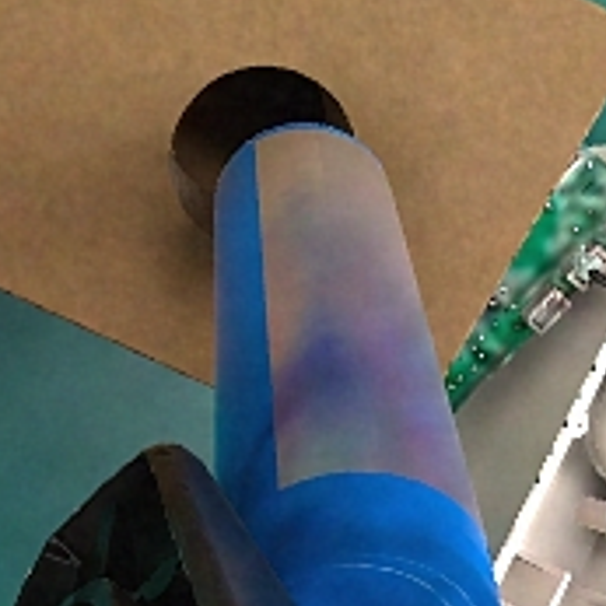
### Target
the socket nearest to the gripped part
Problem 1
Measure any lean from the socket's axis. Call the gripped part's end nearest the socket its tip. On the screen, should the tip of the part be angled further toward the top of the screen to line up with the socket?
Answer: No

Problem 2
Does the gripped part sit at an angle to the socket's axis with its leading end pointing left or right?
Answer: Right

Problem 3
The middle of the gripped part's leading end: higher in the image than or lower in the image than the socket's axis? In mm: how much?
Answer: Lower, 3.7 mm

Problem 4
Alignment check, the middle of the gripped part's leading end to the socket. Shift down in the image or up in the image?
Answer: Up

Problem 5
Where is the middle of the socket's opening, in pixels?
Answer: (263, 159)

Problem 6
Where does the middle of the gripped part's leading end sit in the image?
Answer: (301, 200)

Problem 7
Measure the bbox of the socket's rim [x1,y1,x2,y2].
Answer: [169, 66, 356, 249]

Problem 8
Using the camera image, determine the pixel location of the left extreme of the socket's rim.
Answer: (168, 161)

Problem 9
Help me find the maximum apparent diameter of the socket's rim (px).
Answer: 188 px

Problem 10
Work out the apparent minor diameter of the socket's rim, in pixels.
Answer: 182 px

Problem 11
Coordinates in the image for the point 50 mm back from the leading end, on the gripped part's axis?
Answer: (343, 514)

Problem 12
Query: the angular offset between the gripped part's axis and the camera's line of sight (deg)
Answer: 27 deg

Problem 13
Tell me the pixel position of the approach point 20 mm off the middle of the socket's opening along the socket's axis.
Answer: (284, 205)

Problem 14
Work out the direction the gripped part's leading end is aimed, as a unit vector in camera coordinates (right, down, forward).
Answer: [-0.01, -0.45, 0.89]

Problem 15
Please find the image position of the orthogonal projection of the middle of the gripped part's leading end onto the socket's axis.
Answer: (266, 166)

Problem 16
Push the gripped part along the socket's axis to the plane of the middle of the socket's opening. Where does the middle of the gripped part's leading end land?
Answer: (297, 192)

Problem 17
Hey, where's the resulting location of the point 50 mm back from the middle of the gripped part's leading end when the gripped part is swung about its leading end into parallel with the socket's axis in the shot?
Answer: (394, 376)

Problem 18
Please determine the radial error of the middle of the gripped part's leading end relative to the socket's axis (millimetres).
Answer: 5.2 mm
